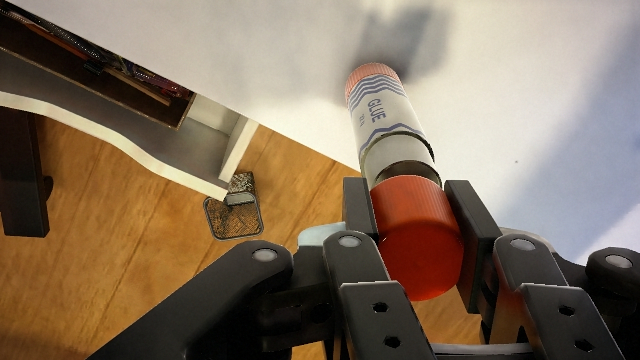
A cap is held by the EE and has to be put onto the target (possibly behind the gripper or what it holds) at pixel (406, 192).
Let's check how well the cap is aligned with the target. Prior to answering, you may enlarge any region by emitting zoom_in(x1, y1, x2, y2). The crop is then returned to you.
zoom_in(290, 110, 500, 320)
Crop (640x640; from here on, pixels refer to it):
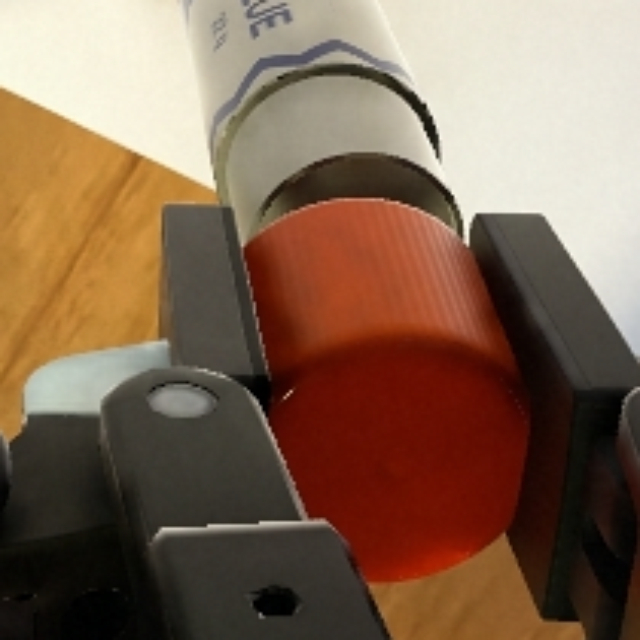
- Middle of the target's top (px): (354, 250)
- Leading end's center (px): (348, 318)
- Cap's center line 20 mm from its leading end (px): (381, 439)
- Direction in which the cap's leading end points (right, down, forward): [-0.01, -0.47, 0.88]
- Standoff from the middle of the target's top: 16 mm
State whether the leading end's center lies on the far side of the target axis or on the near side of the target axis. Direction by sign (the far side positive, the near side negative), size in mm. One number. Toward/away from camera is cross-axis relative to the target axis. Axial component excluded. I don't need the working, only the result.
-3
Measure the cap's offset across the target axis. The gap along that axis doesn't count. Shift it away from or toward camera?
Away
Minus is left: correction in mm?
3 mm
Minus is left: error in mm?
-3 mm
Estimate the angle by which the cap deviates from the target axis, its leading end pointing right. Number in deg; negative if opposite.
+1
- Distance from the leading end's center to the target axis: 4 mm
